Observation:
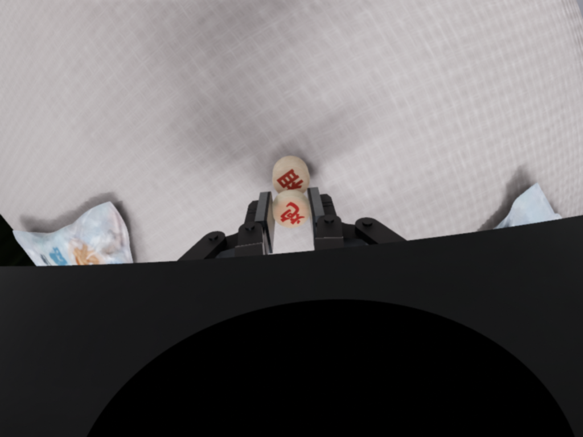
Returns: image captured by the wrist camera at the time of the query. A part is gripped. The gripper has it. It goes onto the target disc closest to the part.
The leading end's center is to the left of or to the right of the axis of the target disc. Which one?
Right

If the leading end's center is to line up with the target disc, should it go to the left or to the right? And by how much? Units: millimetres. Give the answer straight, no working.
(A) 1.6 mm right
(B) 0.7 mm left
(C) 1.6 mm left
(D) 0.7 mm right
C

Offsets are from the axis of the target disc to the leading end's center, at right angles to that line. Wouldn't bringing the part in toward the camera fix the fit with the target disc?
Yes
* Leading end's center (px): (290, 204)
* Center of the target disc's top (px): (290, 182)
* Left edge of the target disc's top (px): (272, 180)
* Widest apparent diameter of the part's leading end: 36 px
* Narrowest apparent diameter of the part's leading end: 31 px
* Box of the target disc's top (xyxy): [272, 166, 308, 198]
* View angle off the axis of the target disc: 25°
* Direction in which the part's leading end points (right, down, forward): [-0.02, -0.53, 0.85]
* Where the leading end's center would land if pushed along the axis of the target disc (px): (291, 202)
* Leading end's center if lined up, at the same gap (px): (290, 184)
